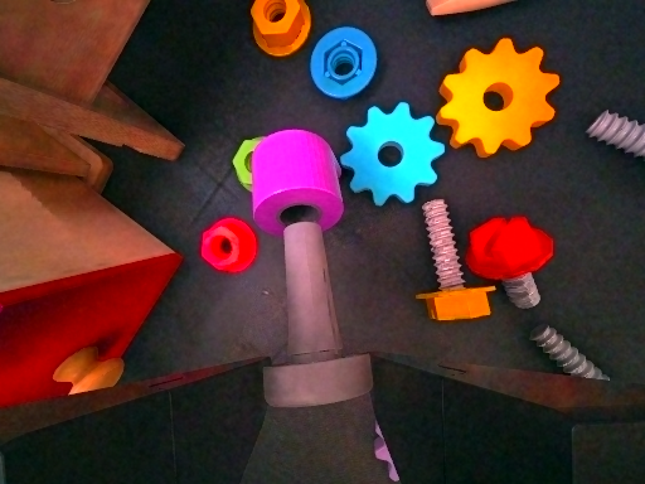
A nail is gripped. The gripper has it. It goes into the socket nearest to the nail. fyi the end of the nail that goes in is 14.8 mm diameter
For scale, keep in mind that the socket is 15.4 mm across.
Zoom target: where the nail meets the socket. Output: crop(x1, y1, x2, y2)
crop(180, 130, 460, 410)
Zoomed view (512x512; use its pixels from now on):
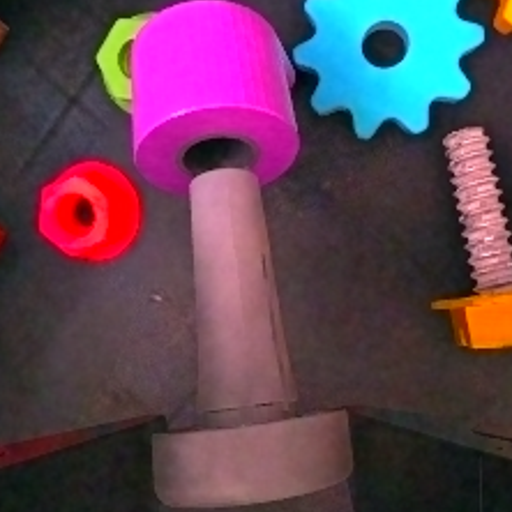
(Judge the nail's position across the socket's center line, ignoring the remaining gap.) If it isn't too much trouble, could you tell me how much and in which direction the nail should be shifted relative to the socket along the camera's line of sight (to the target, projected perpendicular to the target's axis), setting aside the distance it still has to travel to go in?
2 mm away from the camera
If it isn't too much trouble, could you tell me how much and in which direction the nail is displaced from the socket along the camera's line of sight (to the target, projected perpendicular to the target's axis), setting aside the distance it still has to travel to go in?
2 mm toward the camera
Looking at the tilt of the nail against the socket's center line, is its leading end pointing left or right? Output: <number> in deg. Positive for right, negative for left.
0.8
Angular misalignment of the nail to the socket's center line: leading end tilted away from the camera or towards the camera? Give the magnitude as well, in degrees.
5.1° towards
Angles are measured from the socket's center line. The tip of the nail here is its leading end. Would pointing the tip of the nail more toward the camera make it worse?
Yes
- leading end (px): (224,182)
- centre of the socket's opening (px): (218,158)
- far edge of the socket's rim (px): (220,176)
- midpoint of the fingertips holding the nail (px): (264,430)
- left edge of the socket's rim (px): (182,162)
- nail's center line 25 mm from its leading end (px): (237,303)
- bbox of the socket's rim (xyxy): [182, 137, 253, 176]
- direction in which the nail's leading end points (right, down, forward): [-0.12, -0.92, 0.37]
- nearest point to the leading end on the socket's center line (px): (222,187)
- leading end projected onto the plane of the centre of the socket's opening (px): (220,153)
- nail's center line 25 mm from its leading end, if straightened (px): (238,300)
